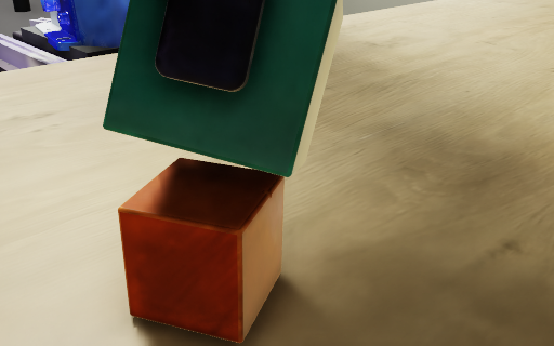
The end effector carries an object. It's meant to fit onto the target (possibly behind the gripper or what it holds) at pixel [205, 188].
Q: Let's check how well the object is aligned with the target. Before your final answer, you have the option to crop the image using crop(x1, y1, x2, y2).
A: crop(20, 10, 330, 320)
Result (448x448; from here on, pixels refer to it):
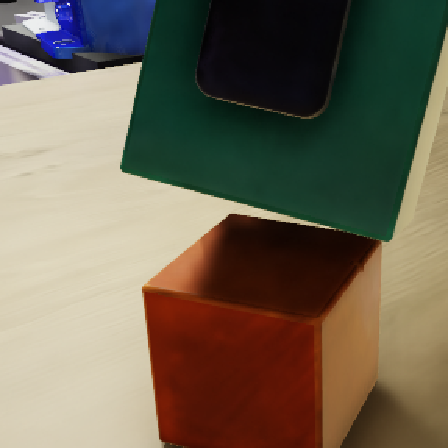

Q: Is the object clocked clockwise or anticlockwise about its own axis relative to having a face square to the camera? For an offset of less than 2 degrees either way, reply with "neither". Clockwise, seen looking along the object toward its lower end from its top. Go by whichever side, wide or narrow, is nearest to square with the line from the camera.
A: Clockwise

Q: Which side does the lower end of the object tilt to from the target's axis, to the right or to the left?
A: Left

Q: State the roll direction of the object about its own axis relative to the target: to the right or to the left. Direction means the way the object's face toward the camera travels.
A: Right

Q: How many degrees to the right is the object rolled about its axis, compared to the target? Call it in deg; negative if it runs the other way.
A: 9

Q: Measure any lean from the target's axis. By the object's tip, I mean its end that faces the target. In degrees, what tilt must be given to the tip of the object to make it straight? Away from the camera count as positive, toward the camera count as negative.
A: +17°

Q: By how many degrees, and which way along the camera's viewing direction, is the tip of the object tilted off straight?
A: 17° toward the camera

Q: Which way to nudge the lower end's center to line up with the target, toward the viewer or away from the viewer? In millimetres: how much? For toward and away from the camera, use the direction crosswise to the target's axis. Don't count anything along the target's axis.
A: Away, 0.5 mm
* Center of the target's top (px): [268, 258]
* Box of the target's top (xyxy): [136, 210, 384, 320]
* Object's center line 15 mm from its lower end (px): [301, 129]
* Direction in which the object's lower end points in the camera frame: [-0.24, 0.96, 0.12]
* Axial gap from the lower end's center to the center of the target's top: 13.4 mm
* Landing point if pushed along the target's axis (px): [287, 258]
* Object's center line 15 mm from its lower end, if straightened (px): [282, 130]
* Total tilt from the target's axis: 23 degrees
